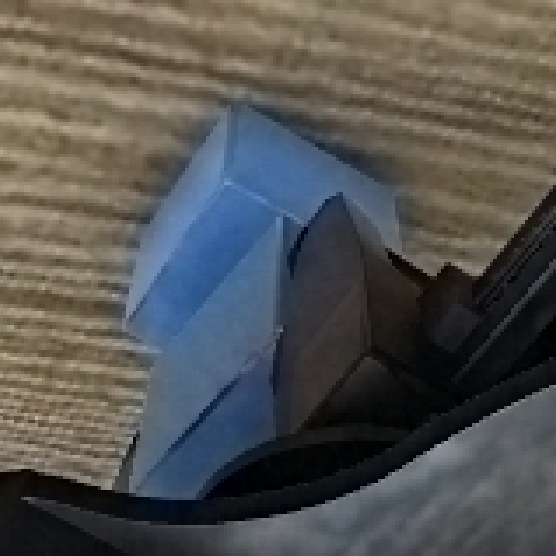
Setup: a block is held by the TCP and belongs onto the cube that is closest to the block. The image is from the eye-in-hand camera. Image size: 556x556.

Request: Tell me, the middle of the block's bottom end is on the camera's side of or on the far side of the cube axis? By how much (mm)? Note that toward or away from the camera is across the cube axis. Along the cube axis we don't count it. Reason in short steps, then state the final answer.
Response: Leading end at (299, 349), cube at (262, 306)
Gap along the axis ≈ 10.7 mm
Pushed straight on, it lands at (299, 308)
Its miss has a component of 0.8 px away from the camera
Scale that way ≈ 6.04 px/mm
Offset = 0.8 / 6.04 = 0.1 mm
So: Far side, 0.1 mm
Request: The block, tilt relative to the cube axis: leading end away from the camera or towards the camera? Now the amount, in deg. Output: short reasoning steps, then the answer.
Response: If it were straight, the block would be seen about 33° from end-on
It's seen about 32° from end-on
Its back end leans 33 - 32 = 1° towards the camera, so its leading end points away from the camera
So: Away, 1°
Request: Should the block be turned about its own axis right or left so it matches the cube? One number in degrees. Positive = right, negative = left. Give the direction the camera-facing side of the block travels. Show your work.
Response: Across its leading end, its midline runs from (212, 289) to (382, 405)
Matched to the cube, that would run from (206, 297) to (389, 397)
So it's rolled about 6° right
So: -6
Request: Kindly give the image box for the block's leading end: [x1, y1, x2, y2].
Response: [147, 209, 454, 472]
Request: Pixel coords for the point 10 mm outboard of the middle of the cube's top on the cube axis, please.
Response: (260, 345)
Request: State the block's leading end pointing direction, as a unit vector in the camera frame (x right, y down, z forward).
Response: [0.00, -0.42, 0.91]
